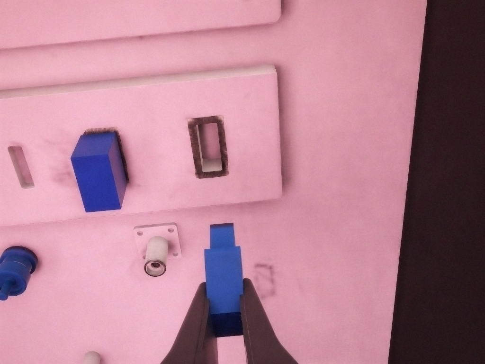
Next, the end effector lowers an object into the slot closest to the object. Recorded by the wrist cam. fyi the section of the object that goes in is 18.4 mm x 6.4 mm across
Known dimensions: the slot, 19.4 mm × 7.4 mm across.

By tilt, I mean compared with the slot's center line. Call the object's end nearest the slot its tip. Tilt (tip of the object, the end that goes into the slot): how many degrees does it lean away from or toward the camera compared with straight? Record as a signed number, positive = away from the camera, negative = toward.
-7°
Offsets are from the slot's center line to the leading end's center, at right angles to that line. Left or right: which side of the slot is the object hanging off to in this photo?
right
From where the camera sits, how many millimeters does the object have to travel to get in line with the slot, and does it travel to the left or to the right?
3.6 mm, to the left
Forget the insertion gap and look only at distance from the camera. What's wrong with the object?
Too far from the camera.
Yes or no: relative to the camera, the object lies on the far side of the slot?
Yes
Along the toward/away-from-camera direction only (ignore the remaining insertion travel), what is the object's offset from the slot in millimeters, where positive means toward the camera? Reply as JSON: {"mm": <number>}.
{"mm": -8.7}
